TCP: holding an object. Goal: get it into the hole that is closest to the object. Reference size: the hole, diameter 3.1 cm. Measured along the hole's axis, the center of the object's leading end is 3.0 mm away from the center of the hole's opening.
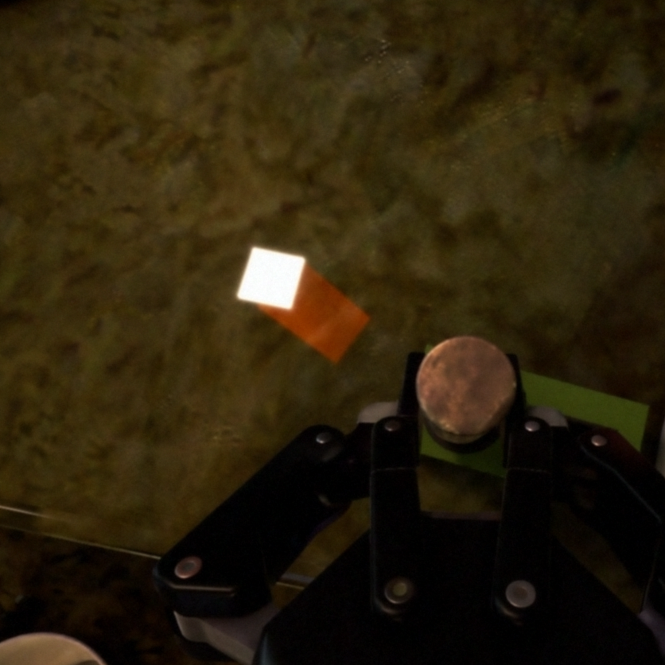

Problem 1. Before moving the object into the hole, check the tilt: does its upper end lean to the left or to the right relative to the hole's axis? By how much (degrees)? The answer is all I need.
1 deg right
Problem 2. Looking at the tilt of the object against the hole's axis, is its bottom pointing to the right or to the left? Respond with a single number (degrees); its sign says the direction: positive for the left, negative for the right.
1
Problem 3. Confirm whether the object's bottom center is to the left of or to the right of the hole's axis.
left
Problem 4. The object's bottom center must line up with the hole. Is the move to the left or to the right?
right
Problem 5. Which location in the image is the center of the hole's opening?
[465, 409]
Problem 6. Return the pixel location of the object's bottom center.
[460, 407]
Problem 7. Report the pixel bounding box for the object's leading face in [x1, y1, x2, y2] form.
[425, 372, 495, 443]
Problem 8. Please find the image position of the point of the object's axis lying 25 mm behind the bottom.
[461, 401]
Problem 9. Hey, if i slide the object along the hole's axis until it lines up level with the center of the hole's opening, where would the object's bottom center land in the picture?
[460, 408]
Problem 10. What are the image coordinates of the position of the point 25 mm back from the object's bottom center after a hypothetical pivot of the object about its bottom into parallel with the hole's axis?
[460, 402]
